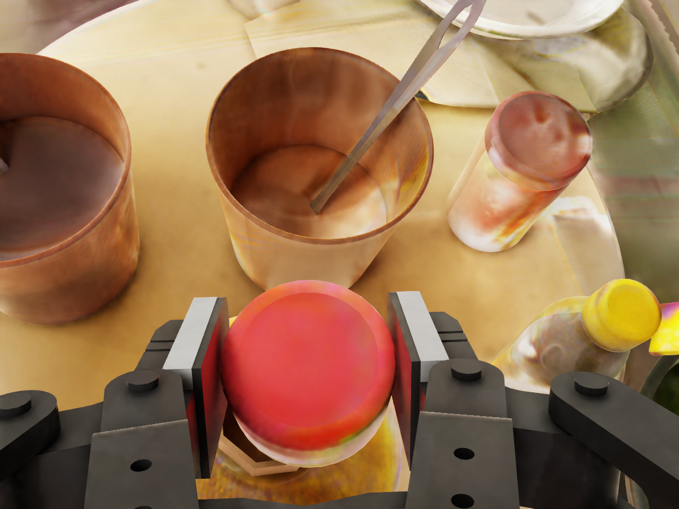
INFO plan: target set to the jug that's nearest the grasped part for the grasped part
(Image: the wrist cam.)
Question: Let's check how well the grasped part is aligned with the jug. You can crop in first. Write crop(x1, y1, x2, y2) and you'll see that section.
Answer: crop(110, 179, 440, 509)
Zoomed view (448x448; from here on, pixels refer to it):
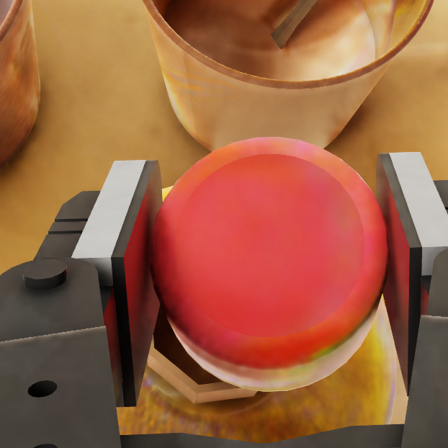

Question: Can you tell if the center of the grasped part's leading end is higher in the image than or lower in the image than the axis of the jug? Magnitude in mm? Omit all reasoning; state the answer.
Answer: Higher, 0.7 mm

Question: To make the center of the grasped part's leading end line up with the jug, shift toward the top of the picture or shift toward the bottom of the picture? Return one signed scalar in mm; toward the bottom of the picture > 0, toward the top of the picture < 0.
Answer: 0.7

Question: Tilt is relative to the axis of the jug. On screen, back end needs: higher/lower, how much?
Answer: Lower, 2°

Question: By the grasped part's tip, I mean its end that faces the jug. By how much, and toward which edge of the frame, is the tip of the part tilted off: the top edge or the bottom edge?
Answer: 2° toward the bottom edge

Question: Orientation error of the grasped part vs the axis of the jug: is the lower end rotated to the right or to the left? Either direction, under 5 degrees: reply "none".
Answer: Right

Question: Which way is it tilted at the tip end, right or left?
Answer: right

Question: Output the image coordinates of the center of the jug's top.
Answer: (221, 311)

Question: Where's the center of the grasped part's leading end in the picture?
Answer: (272, 282)

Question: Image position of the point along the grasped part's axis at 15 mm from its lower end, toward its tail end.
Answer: (270, 255)

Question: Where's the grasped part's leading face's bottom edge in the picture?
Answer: (270, 393)

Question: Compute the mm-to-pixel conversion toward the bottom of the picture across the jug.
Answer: 5.4

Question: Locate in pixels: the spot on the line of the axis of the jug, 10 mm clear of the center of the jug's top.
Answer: (223, 300)

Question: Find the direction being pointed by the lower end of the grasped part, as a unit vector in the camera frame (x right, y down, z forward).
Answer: [-0.02, 0.44, 0.90]

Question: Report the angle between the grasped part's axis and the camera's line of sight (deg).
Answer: 15 degrees

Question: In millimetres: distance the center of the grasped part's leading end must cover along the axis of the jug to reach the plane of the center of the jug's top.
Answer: Can't tell exactly from nearly end-on: roughly 12 to 31 mm. A look from the side would settle it.

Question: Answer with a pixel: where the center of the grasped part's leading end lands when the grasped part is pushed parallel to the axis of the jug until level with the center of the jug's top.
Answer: (262, 308)

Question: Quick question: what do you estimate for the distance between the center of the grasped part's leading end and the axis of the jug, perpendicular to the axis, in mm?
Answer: 7.6 mm
